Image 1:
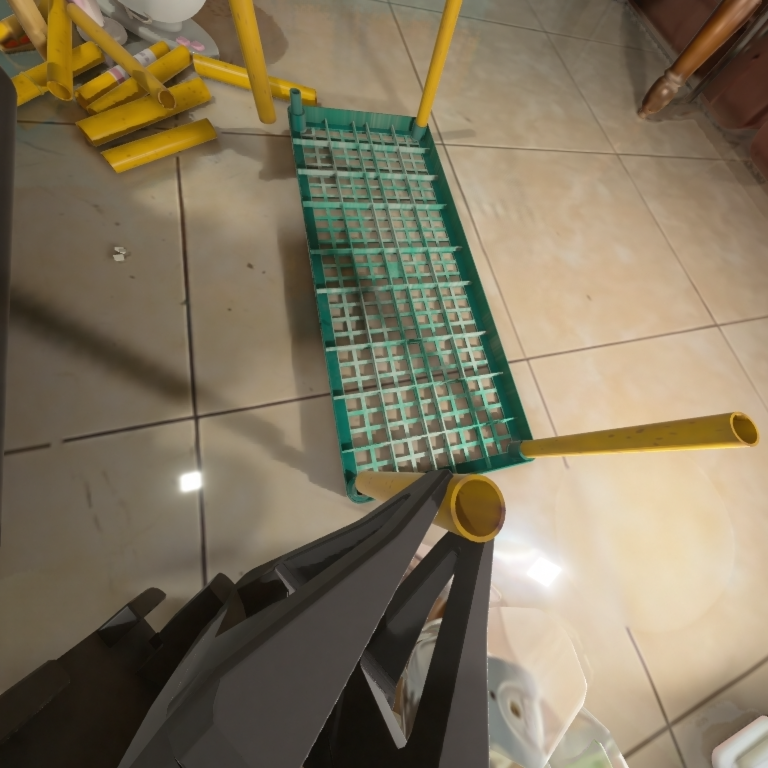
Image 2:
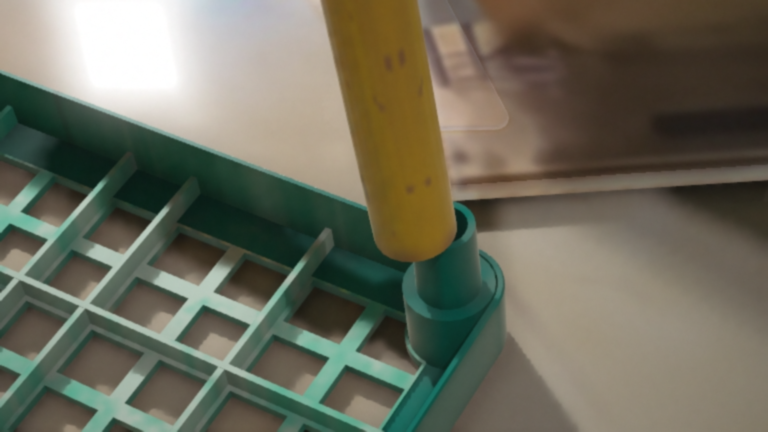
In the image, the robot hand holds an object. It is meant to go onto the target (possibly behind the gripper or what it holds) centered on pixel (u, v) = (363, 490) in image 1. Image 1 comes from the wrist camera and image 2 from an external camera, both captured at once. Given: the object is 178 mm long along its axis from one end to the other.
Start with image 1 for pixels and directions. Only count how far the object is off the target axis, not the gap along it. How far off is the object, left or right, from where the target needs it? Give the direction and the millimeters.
1.9 mm right
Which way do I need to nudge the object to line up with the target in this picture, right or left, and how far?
Left, 1.9 mm
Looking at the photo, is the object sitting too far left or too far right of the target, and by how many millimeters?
Too far right, 1.9 mm
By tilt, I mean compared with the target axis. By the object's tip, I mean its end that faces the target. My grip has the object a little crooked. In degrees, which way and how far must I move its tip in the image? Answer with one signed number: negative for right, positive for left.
-4°
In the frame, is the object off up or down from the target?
up
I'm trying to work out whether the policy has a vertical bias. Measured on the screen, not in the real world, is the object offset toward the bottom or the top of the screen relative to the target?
Top
